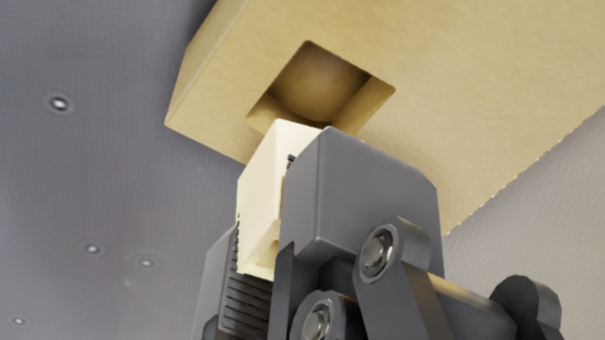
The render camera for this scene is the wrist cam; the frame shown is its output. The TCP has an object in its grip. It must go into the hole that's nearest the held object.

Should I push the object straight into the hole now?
Not yet. Swing the object's tail end 5 degrees left and 9 degrees toward the camera, pivoting on its leading end. Roll it 9 degrees clockwise, as seen from its tail end. Move the object 2 mm right and 5 mm toward the camera. Then push it straight in.
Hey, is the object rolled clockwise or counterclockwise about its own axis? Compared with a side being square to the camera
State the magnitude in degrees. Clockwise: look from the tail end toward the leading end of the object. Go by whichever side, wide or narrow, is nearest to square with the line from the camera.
23 degrees clockwise
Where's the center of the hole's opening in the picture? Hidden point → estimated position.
[315, 108]
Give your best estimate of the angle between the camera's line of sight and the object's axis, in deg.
53
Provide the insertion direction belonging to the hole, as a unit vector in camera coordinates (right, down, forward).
[0.09, -0.66, 0.74]
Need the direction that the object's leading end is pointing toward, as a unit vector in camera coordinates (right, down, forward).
[0.01, -0.77, 0.63]
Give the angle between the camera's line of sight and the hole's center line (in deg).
40
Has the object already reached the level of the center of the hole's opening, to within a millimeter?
no
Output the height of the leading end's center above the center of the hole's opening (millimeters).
7
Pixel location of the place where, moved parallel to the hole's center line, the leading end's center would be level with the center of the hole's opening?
[301, 130]
